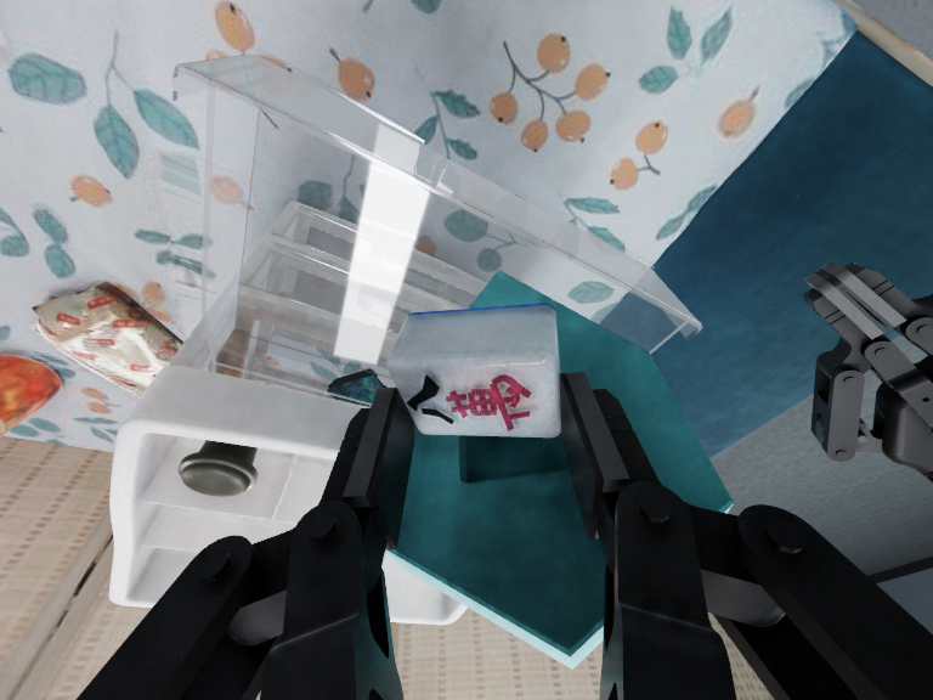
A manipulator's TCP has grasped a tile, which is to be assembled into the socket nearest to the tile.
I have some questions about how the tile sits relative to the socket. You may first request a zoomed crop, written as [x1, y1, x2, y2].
[310, 190, 700, 580]
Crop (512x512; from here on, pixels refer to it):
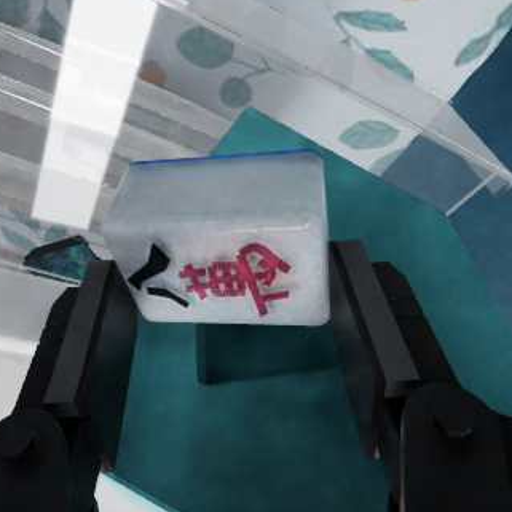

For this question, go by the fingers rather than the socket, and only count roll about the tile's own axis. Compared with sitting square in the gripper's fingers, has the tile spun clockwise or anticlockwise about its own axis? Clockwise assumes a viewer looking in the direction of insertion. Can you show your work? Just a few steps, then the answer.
Across its leading end, its midline runs from [156, 288] to [329, 289]
Square in the fingers, that would run from [153, 301] to [327, 276]
So it's rolled about 11° clockwise
=> Clockwise

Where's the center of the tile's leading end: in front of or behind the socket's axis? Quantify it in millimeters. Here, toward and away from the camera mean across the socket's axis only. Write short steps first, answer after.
Leading end at [238, 289], socket at [288, 324]
Gap along the axis ≈ 13.2 mm
Pushed straight in, it lands at [246, 319]
Its miss has a component of 14.2 px away from the viewer
Scale that way ≈ 3.36 px/mm
Offset = 14.2 / 3.36 = 4.2 mm
=> Behind, 4.2 mm

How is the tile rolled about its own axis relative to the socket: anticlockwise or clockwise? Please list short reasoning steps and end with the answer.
Across its leading end, its midline runs from [156, 288] to [329, 289]
Matched to the socket, that would run from [153, 303] to [326, 274]
So it's rolled about 12° clockwise
=> Clockwise

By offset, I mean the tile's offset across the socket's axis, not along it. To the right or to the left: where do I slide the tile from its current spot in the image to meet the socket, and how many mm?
To the right, 10.2 mm

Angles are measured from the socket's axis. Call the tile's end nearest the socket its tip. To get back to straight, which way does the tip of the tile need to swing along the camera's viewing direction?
Away from the camera

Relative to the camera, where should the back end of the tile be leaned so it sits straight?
Toward the camera
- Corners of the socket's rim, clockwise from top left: [195, 297], [371, 268], [403, 358], [197, 386]
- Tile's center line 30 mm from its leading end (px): [212, 197]
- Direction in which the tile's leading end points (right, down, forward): [0.22, 0.73, 0.65]
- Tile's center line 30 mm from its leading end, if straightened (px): [212, 201]
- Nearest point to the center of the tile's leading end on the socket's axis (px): [283, 294]
